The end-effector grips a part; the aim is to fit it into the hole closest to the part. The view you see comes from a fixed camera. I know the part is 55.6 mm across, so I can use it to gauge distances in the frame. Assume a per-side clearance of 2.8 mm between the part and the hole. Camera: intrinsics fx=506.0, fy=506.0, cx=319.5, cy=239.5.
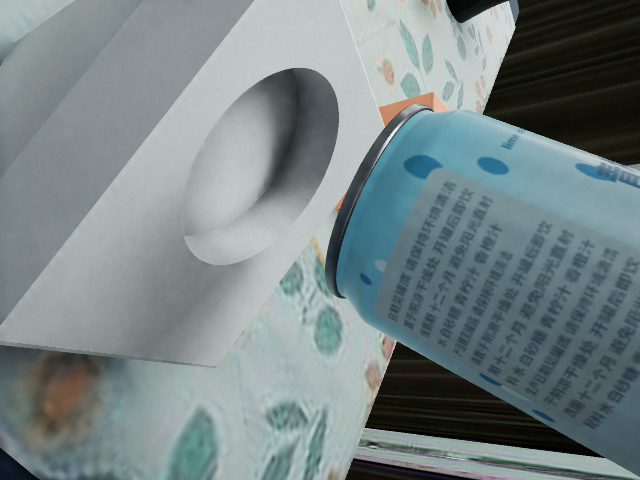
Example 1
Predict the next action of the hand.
Swing the part's tail end 7.1° toward the bottom of the picture and 3.4° toward the viewer, pivoting on its leading end. Shift the part 9.4 mm toward the bottom of the picture and 2.7 mm away from the viewer. Then slide it straight in.

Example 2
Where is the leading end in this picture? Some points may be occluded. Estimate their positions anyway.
[380, 203]

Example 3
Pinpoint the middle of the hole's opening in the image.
[269, 174]

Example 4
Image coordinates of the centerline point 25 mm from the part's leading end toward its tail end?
[474, 246]

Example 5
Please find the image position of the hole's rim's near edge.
[205, 137]

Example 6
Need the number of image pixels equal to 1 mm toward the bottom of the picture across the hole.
3.5

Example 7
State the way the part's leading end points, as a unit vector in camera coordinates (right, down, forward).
[-0.83, -0.43, 0.35]

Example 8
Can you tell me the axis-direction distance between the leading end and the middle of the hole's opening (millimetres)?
33.7 mm

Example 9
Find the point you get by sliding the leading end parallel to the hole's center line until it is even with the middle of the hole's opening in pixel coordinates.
[282, 142]

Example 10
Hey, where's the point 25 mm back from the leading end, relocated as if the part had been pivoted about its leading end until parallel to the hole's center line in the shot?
[466, 257]
